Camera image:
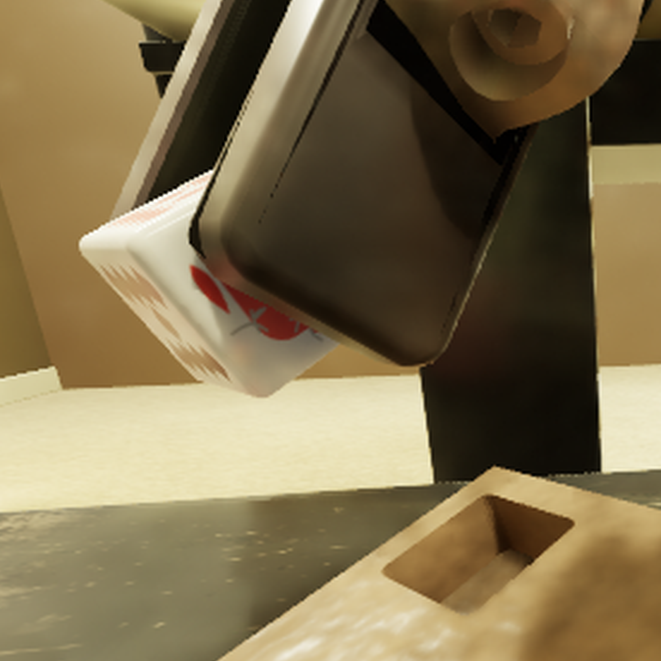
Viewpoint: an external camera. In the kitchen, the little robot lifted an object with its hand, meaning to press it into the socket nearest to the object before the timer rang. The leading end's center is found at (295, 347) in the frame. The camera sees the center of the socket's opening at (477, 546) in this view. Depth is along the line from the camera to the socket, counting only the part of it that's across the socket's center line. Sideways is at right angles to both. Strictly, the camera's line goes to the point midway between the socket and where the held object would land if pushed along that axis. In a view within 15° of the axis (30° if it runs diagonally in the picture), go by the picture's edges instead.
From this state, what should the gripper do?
Tilt the object's rear end 9 degrees right and 5 degrees to the far side, pivoting on its leading end. Move the object 8.4 mm right and 7.8 mm to the near side. Then guide it straight in.
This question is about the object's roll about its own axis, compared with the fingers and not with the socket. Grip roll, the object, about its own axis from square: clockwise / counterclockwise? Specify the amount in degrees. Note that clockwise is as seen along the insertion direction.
0 degrees
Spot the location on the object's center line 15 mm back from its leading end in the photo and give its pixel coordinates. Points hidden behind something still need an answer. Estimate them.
(187, 204)
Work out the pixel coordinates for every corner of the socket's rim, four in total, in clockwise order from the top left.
(376, 572), (485, 492), (580, 521), (467, 618)
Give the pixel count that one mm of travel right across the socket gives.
8.7
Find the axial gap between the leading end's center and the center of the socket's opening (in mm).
26.3 mm
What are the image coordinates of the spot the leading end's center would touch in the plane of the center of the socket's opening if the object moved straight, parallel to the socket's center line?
(397, 547)
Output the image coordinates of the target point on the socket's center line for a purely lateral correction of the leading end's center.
(387, 335)
